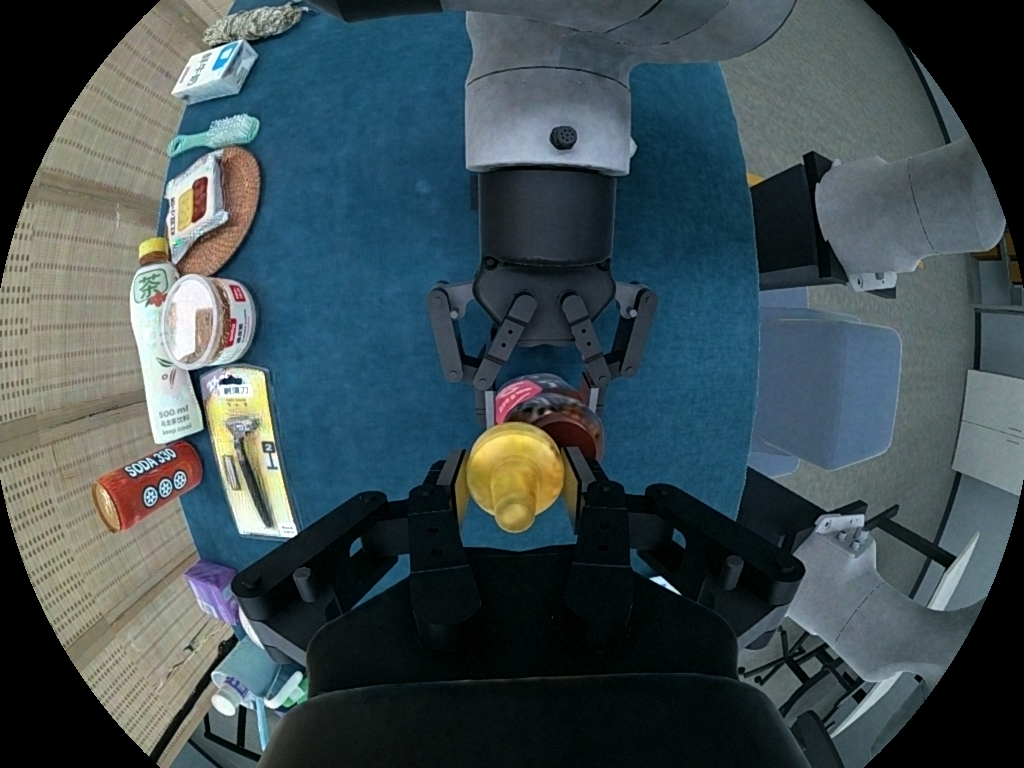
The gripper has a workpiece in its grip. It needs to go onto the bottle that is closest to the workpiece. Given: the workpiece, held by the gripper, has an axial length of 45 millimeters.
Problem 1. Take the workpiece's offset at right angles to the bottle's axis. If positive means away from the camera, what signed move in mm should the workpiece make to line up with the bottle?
+9.0 mm
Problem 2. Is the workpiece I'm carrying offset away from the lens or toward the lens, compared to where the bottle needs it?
It's offset toward the lens.
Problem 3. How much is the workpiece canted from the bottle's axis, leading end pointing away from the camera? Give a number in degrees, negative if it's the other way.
1
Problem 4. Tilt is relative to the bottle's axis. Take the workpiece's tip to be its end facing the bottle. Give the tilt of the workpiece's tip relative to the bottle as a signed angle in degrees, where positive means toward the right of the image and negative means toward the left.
+3°
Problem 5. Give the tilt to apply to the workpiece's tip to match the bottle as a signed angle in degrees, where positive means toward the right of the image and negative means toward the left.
-3°
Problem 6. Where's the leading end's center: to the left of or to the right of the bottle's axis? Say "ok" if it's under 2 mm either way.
Left
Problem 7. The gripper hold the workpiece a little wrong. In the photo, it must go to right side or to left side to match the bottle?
Right side
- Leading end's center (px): [514, 465]
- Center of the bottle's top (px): [560, 457]
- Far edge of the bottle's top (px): [571, 488]
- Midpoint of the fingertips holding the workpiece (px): [515, 474]
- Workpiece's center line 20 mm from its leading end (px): [515, 483]
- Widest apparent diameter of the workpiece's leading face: 91 px
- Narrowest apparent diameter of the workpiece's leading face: 85 px
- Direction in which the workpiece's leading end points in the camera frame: [0.00, -0.14, 0.99]
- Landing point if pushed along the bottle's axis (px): [513, 456]
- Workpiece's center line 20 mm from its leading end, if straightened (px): [518, 483]
